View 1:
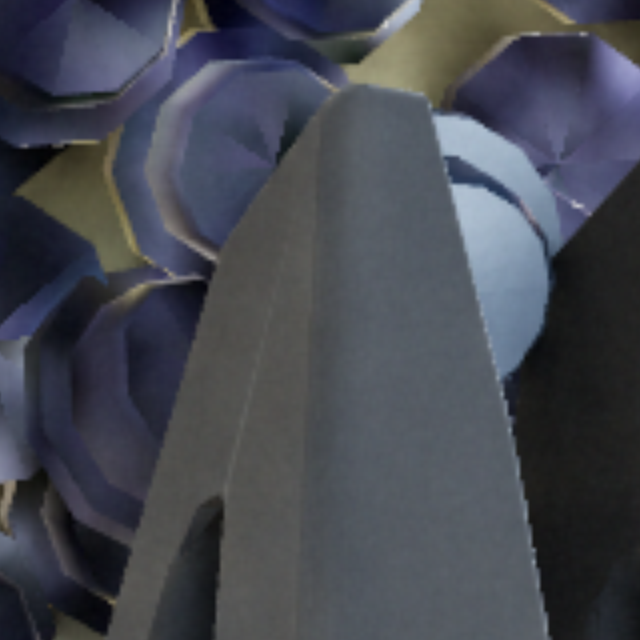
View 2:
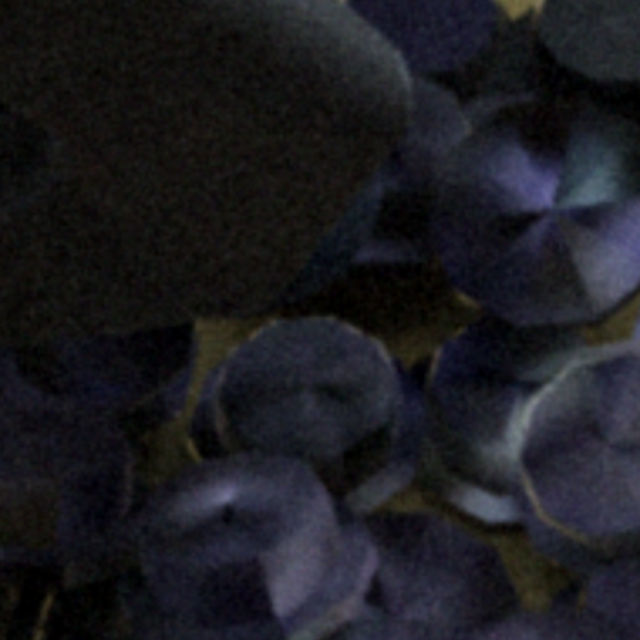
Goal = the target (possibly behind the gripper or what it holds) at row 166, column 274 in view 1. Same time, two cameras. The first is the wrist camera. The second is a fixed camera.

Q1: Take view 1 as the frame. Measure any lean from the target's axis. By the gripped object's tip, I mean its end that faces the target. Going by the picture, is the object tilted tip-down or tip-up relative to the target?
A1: tip-up

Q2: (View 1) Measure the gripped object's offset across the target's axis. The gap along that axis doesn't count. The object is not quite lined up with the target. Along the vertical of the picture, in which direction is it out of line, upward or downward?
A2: Downward

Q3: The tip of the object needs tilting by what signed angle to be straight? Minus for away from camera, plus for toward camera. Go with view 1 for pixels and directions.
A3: +4°

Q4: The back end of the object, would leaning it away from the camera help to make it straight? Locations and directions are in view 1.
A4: Yes

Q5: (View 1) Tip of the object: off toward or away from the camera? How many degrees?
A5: Away, 4°
